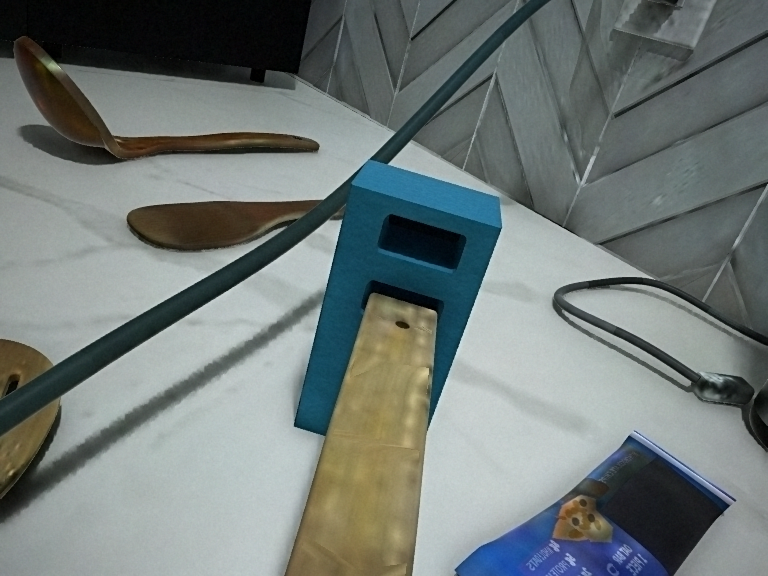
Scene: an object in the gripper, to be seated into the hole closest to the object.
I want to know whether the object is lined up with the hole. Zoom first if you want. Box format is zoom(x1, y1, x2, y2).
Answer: zoom(320, 230, 550, 460)
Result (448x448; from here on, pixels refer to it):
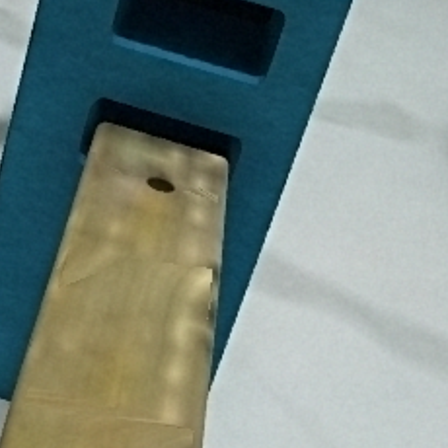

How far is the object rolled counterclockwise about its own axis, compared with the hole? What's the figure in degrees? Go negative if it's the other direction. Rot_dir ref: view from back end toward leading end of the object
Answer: 0

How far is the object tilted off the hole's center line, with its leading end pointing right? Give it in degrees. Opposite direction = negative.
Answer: -1

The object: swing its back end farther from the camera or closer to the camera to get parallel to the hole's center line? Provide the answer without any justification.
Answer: Farther

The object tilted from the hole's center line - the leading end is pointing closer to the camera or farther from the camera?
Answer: Farther

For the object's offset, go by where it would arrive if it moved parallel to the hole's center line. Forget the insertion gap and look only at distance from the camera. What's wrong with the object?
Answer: Too close to the camera.

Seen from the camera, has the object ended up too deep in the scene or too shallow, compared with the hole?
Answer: Too shallow

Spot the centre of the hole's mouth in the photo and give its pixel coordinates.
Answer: [158, 151]

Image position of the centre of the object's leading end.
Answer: [157, 159]

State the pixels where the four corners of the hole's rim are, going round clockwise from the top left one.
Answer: [93, 94], [245, 139], [222, 206], [74, 163]

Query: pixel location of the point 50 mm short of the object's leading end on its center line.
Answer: [124, 312]

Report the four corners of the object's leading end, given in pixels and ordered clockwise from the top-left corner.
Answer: [100, 117], [229, 155], [214, 201], [87, 163]

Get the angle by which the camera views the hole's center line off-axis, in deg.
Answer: 27 degrees

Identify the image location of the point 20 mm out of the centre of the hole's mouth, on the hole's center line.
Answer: [145, 203]

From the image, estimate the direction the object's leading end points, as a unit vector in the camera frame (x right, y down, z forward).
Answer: [0.12, -0.40, 0.91]

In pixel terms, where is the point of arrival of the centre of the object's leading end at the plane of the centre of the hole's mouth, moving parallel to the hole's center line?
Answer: [162, 141]
